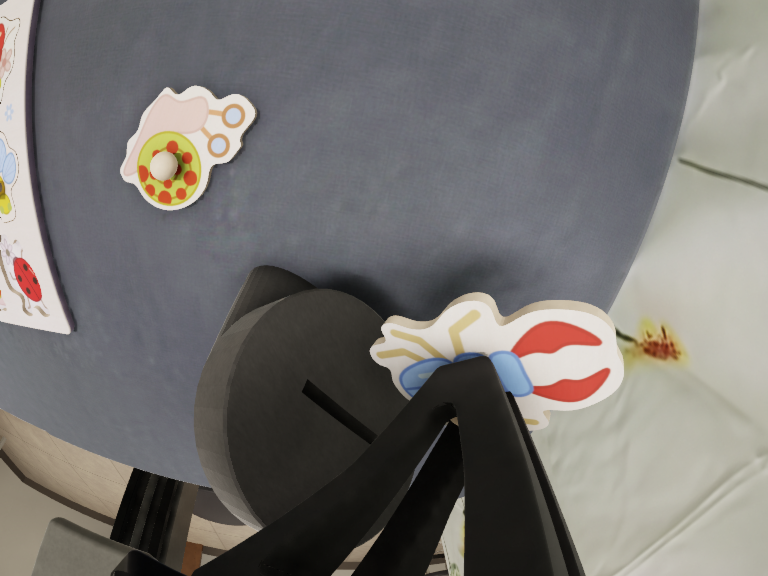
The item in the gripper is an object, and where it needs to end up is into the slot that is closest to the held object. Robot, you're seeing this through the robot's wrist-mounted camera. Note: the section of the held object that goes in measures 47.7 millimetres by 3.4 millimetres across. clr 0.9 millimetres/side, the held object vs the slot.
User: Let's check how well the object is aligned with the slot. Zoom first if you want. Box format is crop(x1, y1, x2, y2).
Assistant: crop(220, 106, 690, 576)
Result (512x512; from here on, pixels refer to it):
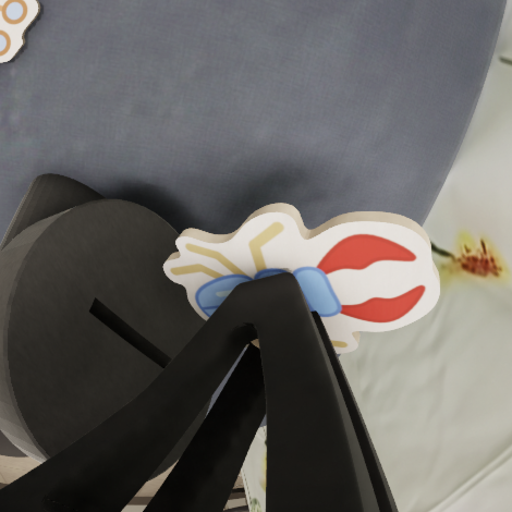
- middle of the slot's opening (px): [141, 344]
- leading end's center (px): [195, 305]
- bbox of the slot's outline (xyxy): [88, 297, 183, 379]
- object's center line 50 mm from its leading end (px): [363, 279]
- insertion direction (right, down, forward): [-0.80, 0.25, 0.55]
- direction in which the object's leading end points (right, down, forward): [-0.69, 0.28, 0.67]

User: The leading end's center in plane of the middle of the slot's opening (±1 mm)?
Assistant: no
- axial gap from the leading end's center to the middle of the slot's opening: 24.8 mm

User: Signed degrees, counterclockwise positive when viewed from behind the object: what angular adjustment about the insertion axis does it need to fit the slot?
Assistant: +12.9

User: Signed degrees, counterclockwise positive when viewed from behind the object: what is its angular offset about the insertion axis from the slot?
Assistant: -12.9

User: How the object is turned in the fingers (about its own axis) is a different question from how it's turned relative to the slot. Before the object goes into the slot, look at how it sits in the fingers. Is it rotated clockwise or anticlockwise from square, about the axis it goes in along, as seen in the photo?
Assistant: It's rotated clockwise from square.

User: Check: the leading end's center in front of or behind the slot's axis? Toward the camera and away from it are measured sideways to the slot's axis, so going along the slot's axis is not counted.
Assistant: in front

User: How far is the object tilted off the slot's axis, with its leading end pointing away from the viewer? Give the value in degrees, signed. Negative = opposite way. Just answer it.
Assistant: 9.4

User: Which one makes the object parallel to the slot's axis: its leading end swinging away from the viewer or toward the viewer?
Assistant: toward

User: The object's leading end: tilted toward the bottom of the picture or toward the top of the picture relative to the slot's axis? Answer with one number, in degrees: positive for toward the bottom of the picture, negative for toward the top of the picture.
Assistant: -0.5
